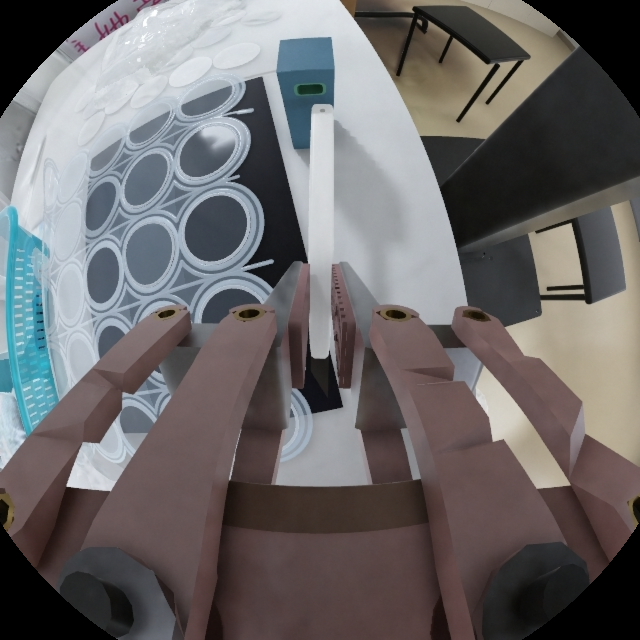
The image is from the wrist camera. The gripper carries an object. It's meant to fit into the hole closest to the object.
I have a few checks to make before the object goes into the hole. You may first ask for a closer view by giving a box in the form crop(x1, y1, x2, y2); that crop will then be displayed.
crop(270, 60, 370, 160)
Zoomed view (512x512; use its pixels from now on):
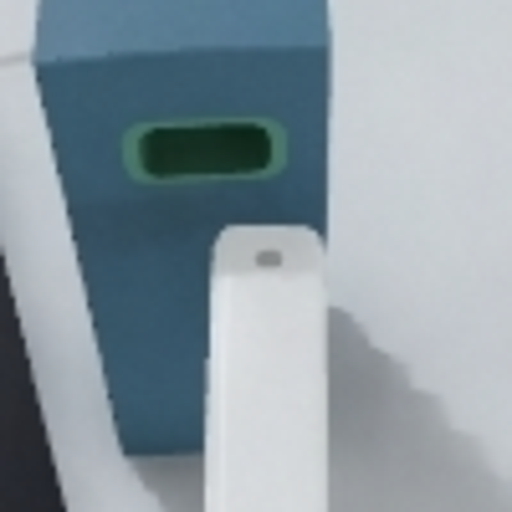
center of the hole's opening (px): (204, 150)
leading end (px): (269, 234)
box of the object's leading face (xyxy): [220, 219, 318, 248]
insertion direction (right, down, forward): [-0.03, -1.00, -0.06]
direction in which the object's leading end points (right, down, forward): [0.01, -1.00, -0.03]
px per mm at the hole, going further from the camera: 5.9
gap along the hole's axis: 9.1 mm
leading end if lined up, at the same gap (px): (205, 201)
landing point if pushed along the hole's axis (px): (267, 183)
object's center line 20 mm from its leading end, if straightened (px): (275, 362)
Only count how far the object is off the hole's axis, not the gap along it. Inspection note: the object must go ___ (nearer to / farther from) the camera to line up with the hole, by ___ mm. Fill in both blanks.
Nearer to, 5.9 mm
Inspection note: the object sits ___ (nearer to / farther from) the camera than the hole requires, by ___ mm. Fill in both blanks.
Farther from, 5.9 mm
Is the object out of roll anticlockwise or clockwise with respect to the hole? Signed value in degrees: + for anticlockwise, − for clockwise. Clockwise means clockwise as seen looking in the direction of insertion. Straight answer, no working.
-2
